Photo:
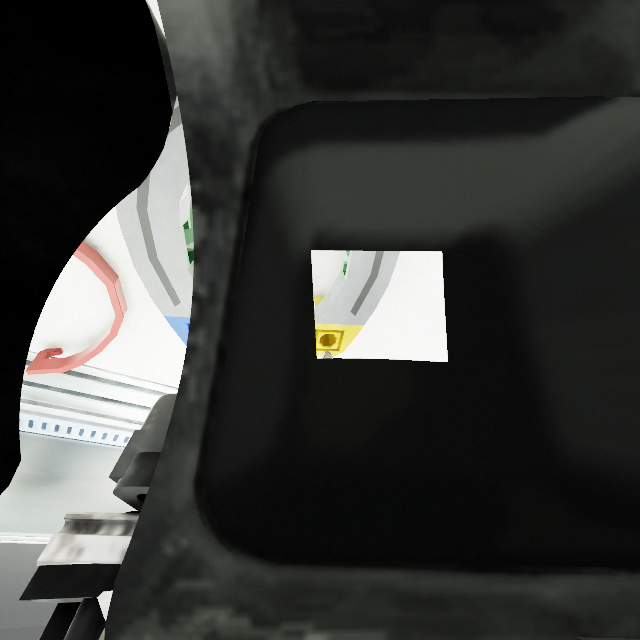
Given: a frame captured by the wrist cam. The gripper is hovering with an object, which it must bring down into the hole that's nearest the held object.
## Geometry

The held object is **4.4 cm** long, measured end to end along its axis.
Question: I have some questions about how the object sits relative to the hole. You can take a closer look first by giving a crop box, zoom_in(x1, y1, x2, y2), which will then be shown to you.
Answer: zoom_in(260, 310, 360, 410)
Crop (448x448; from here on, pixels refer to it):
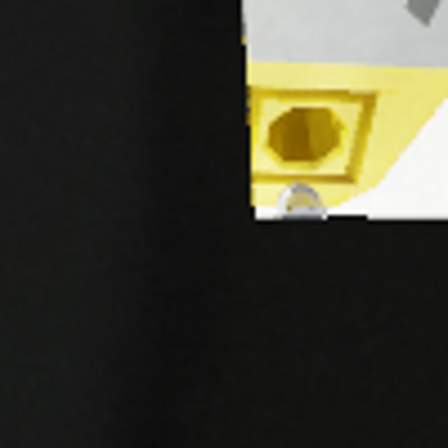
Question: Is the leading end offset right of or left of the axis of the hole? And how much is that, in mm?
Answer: 2.4 mm left
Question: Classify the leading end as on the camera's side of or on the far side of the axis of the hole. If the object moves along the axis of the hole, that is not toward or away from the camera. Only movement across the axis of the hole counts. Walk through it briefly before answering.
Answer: Leading end at (298, 194), hole at (305, 138)
Gap along the axis ≈ 7.3 mm
Pushed straight in, it lands at (293, 162)
Its miss has a component of 21.3 px away from the camera
Scale that way ≈ 4.58 px/mm
Offset = 21.3 / 4.58 = 4.7 mm
Answer: far side
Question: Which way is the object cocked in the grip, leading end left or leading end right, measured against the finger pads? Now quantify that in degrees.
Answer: Hard to tell from this view: somewhere between 25° left and 5° right. I'd look again from closer, or from another side.
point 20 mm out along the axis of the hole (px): (320, 231)
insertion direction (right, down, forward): [-0.09, -0.61, 0.79]
